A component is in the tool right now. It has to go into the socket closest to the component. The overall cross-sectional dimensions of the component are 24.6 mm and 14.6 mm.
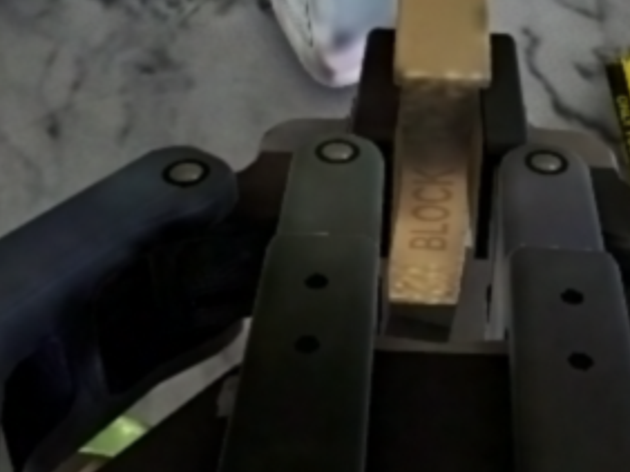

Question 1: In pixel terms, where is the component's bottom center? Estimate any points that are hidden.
[424, 253]
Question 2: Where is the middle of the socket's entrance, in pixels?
[414, 311]
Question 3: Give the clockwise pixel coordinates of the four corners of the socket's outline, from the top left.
[392, 252], [466, 269], [439, 374], [360, 354]
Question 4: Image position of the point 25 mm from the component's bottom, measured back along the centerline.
[429, 191]
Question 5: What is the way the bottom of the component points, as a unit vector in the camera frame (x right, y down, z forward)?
[-0.04, 0.59, 0.81]
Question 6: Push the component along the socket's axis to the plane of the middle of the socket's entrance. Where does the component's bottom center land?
[416, 338]
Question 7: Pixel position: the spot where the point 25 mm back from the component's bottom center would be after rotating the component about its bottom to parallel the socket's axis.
[429, 191]
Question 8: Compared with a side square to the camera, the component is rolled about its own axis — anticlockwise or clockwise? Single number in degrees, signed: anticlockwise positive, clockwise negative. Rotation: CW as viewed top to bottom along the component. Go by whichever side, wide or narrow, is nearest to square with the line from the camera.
3
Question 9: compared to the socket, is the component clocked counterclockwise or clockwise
counterclockwise
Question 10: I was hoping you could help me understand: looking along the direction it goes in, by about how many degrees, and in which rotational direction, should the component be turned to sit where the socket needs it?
13° clockwise
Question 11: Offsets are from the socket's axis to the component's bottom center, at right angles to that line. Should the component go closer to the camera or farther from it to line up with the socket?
Farther
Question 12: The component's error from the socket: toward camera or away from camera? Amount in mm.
Toward camera, 7.6 mm.
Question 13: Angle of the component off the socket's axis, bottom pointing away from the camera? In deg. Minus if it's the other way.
0
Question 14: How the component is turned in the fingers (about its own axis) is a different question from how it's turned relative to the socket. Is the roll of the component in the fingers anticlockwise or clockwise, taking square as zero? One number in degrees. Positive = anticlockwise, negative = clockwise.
1
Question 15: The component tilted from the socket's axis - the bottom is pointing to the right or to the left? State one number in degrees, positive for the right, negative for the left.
0
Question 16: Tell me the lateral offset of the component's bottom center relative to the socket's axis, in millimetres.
7.7
